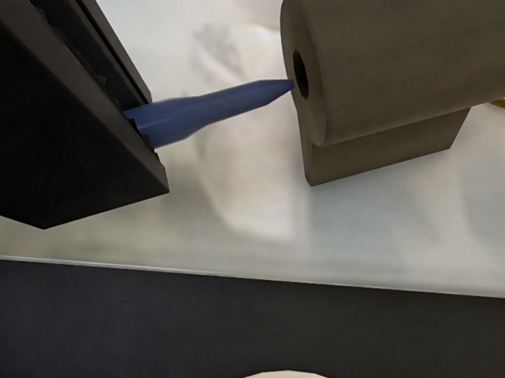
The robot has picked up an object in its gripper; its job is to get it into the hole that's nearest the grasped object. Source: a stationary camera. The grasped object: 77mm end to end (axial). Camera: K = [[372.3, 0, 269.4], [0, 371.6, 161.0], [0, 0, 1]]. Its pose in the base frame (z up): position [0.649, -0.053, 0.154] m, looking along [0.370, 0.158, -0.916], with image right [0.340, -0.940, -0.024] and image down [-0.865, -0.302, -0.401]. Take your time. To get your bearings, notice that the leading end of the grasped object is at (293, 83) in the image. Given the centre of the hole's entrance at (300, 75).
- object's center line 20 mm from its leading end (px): (208, 109)
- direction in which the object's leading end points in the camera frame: [0.95, -0.30, 0.03]
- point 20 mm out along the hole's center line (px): (219, 95)
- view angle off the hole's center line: 77°
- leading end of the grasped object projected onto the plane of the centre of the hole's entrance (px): (306, 79)
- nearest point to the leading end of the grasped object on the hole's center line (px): (287, 78)
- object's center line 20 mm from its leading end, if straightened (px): (207, 104)

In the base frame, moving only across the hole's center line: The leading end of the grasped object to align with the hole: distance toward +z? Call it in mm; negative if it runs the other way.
-3.6

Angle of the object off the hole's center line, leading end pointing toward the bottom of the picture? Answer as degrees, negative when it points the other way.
-3

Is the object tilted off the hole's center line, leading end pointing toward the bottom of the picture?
no

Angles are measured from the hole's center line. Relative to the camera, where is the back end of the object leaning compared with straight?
Away from the camera

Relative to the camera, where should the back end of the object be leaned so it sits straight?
Toward the camera

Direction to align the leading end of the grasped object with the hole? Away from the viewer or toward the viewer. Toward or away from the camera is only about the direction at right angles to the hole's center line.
away

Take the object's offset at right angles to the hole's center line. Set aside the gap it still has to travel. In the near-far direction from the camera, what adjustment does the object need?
Move it farther from the camera.

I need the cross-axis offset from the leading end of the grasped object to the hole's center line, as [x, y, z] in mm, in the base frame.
[3.4, 2.4, -3.6]

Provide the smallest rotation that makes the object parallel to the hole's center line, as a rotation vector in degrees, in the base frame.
[3, 2, -1]

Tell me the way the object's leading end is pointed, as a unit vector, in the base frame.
[0.59, -0.80, 0.07]
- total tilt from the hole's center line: 4°
